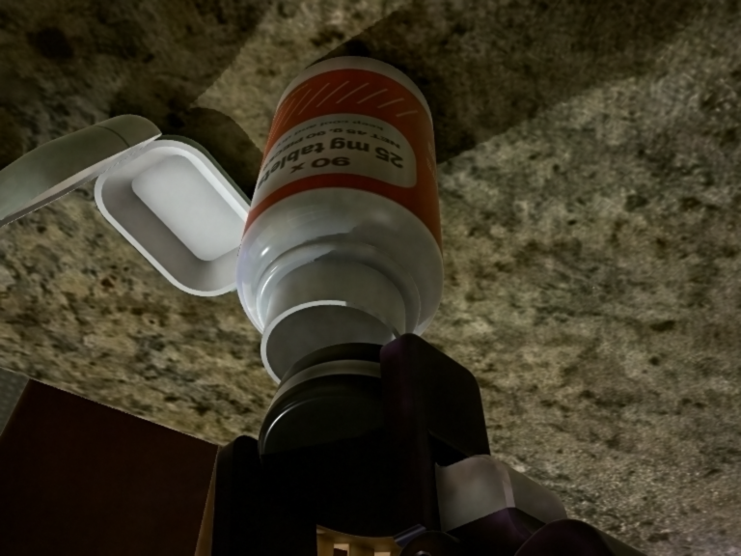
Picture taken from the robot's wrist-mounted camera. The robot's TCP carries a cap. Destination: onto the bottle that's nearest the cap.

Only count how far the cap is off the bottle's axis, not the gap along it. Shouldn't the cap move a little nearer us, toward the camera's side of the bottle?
Yes
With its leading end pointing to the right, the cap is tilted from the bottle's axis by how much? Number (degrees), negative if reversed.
8
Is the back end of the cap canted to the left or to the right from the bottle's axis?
left
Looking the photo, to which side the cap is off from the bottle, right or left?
Right
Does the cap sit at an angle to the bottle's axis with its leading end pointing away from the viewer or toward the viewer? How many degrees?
away, 6 degrees
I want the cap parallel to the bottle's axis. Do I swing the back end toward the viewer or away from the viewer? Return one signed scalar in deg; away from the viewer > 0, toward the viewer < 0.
6
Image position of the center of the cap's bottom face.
(370, 419)
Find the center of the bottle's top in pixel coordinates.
(333, 355)
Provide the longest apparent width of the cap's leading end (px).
195 px
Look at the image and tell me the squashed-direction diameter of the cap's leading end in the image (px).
143 px
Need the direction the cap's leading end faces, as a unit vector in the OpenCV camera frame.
[0.17, -0.53, 0.83]
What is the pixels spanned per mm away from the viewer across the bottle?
3.3
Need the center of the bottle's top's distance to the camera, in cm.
17.0 cm
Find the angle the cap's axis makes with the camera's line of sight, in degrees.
44 degrees
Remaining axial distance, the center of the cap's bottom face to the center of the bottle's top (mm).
14.9 mm
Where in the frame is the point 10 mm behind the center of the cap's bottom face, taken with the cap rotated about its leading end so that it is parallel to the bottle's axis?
(368, 458)
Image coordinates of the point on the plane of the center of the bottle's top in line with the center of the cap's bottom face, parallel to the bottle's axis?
(372, 367)
